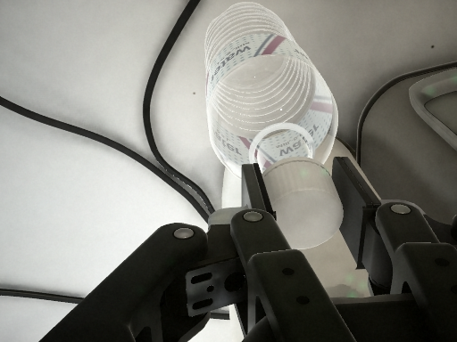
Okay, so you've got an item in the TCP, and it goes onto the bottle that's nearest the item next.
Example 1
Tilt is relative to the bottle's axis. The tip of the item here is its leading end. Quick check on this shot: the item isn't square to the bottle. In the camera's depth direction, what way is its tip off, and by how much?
Toward the camera, 5°
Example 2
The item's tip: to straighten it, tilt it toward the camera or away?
Away, by 5°.
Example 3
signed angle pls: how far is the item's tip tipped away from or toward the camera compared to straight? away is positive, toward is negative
-5°
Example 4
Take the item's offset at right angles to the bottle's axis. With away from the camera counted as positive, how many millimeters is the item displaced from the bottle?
-5.5 mm
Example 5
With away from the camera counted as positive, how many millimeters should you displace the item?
5.5 mm
